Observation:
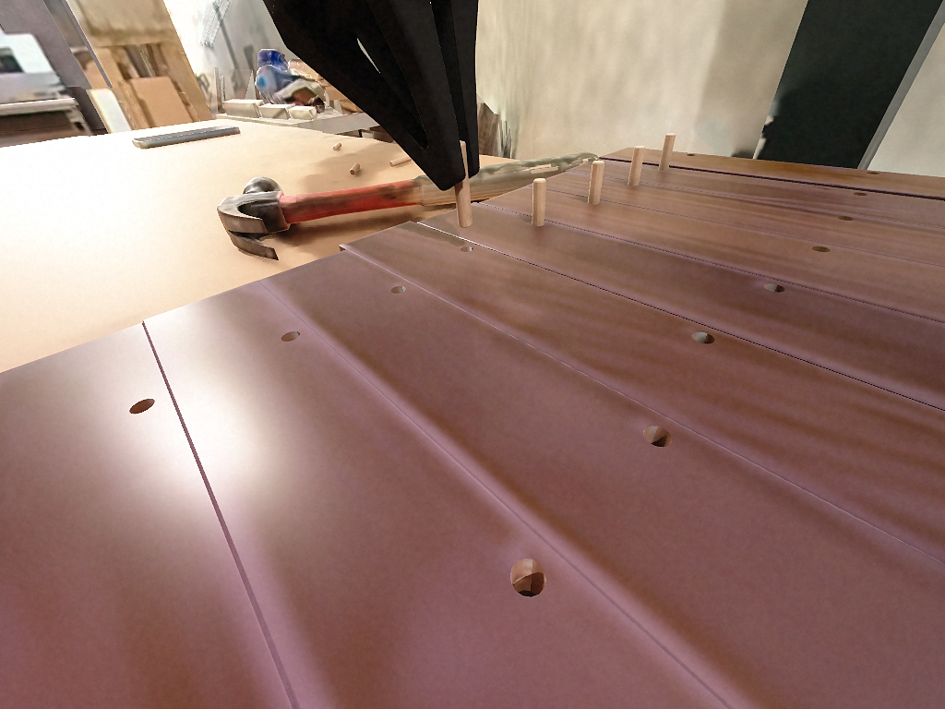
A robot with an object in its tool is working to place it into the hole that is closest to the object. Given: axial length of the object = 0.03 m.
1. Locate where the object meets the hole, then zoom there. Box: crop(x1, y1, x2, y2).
crop(380, 150, 500, 270)
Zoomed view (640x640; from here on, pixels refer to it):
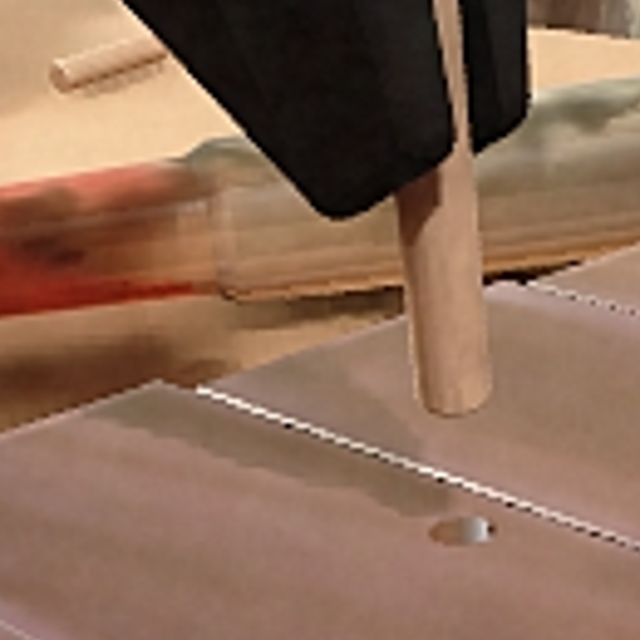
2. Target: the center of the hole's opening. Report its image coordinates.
(462, 531)
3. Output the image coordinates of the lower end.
(454, 402)
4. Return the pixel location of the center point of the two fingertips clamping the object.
(430, 178)
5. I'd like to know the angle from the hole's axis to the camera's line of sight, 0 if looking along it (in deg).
68
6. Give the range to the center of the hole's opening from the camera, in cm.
16.5 cm
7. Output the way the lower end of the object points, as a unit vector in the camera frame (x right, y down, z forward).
[0.08, 0.72, 0.69]
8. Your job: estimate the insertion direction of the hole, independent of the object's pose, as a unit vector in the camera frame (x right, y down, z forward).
[0.07, 0.79, 0.62]
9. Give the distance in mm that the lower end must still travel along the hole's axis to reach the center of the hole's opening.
10.5 mm
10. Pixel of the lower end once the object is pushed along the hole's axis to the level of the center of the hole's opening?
(465, 535)
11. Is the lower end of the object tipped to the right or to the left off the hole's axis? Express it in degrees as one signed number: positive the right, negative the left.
1
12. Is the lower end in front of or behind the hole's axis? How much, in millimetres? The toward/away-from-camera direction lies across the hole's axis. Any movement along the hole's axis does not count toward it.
0.8 mm in front
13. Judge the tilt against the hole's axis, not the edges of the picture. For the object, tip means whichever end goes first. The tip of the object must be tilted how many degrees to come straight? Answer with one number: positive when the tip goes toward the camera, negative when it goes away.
+6°
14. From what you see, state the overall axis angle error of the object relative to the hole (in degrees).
6
